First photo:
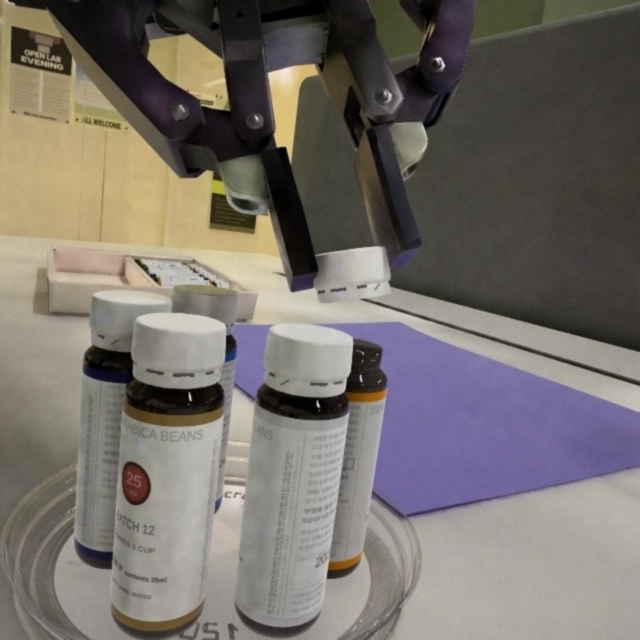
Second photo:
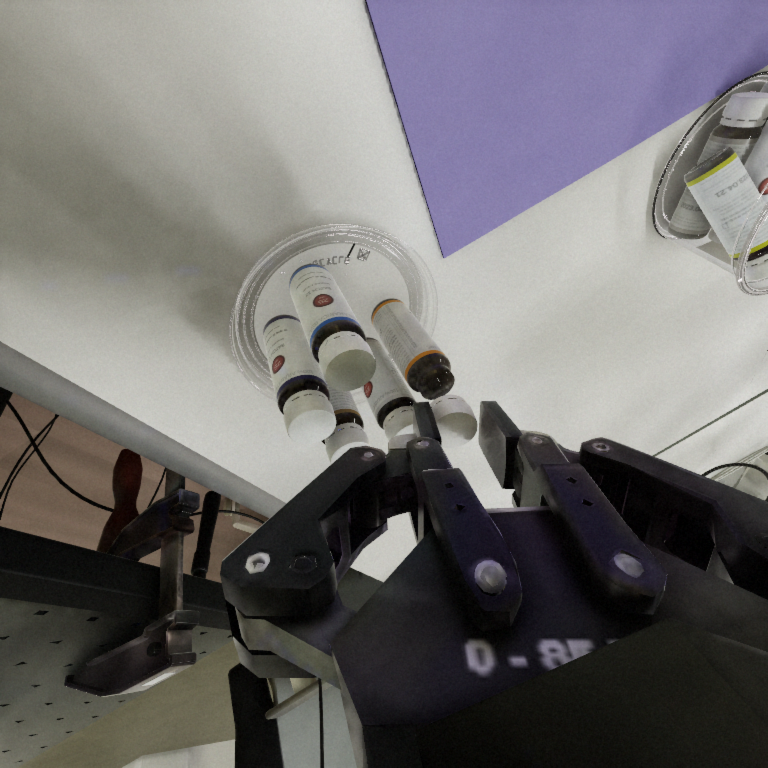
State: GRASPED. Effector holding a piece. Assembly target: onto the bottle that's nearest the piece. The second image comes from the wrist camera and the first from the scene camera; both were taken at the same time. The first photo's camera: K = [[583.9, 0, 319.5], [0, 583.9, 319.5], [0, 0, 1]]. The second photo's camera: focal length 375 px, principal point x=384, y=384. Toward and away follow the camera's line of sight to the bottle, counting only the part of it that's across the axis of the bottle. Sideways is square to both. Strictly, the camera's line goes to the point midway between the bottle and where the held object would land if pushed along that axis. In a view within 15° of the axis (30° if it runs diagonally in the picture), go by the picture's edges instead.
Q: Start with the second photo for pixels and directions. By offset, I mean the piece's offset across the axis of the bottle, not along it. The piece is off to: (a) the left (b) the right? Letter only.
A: a

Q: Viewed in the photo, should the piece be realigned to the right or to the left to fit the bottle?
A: Right

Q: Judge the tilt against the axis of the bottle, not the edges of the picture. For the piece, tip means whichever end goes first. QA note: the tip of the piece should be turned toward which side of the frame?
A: Left

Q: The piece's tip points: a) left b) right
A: b

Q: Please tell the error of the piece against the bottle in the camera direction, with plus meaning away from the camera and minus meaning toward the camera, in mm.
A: +2 mm

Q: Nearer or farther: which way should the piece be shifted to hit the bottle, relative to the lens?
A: Nearer

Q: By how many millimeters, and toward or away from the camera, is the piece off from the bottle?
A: 2 mm away from the camera.

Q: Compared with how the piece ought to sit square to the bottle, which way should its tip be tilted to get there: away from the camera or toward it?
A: Toward it

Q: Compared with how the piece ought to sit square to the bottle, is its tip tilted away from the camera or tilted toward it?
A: Away from the camera
